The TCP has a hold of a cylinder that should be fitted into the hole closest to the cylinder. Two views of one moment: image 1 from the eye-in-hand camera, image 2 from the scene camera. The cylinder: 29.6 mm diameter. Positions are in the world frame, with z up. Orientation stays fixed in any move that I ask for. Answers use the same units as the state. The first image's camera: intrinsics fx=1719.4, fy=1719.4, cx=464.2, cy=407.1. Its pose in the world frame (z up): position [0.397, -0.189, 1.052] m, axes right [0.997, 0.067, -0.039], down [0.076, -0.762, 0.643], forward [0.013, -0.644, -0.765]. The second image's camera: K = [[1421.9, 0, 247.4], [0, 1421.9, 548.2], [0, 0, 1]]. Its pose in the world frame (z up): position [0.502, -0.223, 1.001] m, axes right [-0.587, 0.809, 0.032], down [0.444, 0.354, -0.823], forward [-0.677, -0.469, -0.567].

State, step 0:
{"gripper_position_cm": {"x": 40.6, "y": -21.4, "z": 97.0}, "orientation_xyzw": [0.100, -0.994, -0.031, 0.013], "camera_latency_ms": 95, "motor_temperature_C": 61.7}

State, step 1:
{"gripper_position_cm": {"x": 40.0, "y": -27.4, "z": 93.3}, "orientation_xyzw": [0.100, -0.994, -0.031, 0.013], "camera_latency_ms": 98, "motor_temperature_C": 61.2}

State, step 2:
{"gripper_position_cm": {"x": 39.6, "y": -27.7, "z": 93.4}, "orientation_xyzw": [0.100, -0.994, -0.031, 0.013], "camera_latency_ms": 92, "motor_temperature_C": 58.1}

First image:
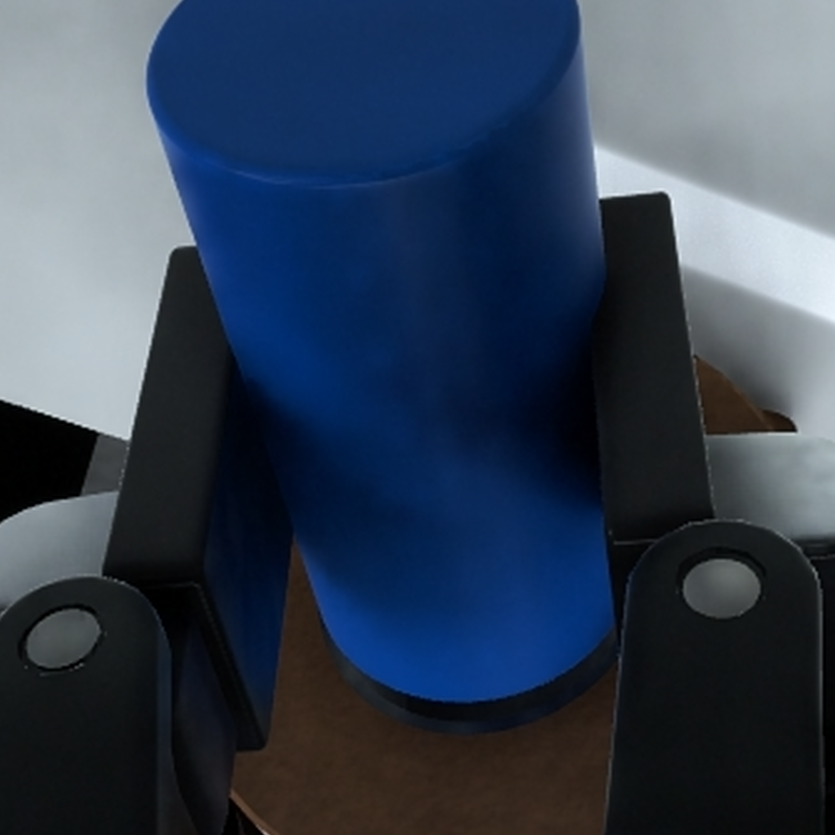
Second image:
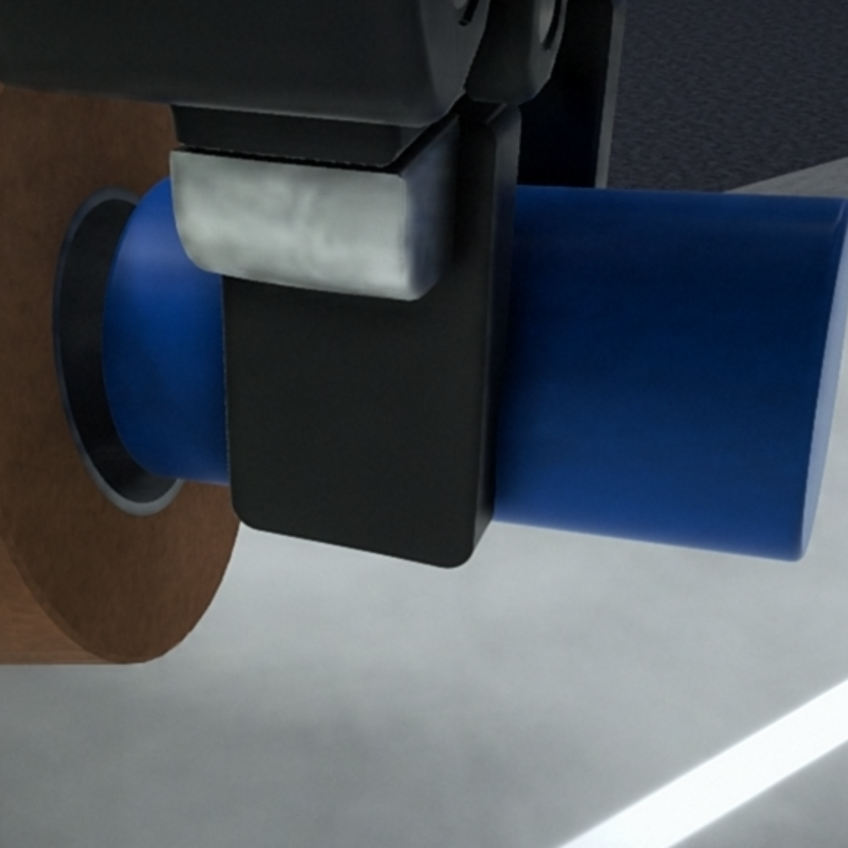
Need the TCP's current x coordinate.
39.6
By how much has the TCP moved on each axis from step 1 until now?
{"x": -0.4, "y": -0.3, "z": 0.1}
